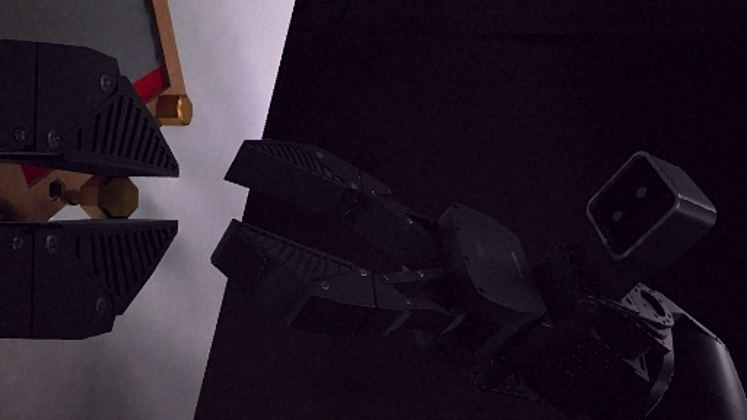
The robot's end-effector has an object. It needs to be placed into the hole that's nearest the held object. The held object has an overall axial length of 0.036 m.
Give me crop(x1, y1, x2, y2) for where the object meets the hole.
crop(20, 130, 170, 280)
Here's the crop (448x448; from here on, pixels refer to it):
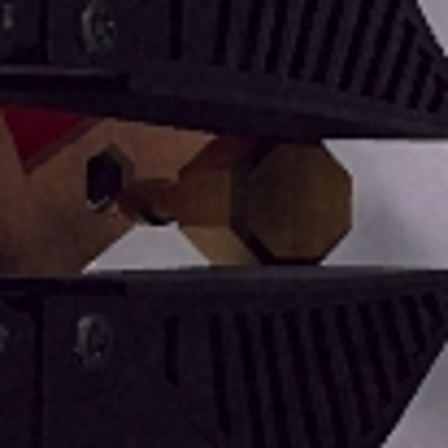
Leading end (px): (126, 201)
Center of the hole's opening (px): (110, 182)
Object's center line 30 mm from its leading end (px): (265, 201)
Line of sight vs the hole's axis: 54°
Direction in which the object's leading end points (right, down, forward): [-0.82, -0.01, 0.57]
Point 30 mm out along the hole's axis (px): (331, 189)
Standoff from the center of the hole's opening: 4 mm
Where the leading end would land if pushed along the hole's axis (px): (95, 200)
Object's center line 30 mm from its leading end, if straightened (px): (351, 209)
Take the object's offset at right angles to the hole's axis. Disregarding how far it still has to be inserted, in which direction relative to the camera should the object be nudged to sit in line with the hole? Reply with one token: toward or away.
away
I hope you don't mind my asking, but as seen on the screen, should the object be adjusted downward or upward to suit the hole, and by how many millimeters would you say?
Upward, 2 mm
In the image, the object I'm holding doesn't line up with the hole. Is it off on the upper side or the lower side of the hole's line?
lower
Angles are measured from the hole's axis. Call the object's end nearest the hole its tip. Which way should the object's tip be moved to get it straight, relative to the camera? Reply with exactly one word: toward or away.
toward
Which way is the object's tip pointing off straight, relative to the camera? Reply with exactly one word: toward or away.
away
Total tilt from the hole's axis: 26°
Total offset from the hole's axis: 4 mm
